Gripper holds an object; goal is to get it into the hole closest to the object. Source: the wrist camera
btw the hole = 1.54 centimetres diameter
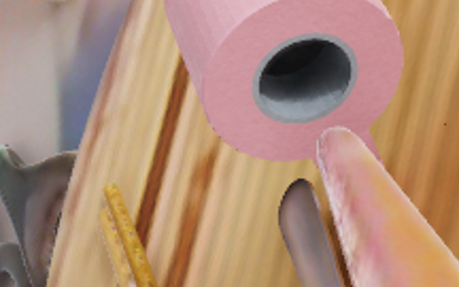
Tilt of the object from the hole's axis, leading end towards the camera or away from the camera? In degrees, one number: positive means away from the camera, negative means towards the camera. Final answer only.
-4.7
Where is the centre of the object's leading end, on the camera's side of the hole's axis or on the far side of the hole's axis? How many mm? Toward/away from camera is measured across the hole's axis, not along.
Camera's side, 0.5 mm
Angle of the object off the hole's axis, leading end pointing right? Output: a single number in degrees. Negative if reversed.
-0.2
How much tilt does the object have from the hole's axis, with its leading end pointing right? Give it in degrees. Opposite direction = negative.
-0.2
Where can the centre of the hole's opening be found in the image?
(305, 79)
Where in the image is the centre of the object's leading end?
(331, 135)
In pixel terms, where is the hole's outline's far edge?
(321, 112)
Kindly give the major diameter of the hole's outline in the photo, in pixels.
97 px
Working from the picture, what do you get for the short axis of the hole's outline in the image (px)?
74 px
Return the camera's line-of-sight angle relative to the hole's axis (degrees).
39.7 degrees
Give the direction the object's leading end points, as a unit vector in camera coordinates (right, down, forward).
[-0.35, -0.62, 0.70]
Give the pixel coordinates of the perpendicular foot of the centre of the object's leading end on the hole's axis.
(334, 136)
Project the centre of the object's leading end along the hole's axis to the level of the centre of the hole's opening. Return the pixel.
(302, 78)
